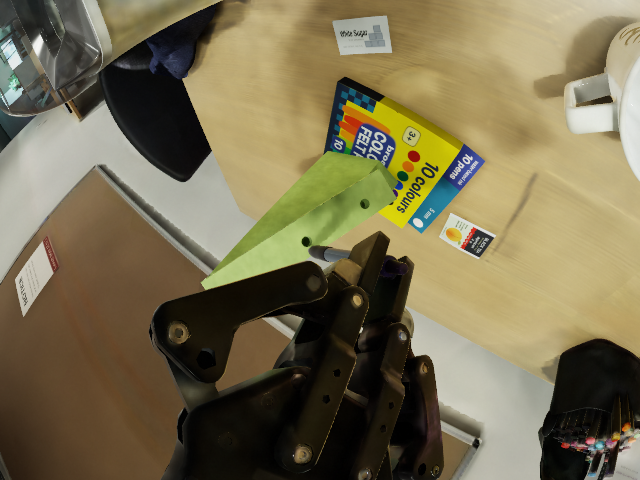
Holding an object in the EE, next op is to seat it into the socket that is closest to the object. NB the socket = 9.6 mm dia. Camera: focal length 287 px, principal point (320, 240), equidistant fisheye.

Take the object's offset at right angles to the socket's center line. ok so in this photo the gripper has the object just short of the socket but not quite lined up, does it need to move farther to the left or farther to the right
farther to the left
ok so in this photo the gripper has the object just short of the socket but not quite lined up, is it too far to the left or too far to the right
too far to the right
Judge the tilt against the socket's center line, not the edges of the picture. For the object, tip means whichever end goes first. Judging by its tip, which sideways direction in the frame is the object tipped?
Left
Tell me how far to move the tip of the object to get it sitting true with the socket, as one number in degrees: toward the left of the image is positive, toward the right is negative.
-6°
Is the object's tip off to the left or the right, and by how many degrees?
The left, 6°
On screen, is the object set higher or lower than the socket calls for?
lower
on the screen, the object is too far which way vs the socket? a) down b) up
a
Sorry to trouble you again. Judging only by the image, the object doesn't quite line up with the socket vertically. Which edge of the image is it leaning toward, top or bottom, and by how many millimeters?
Bottom, 7.8 mm
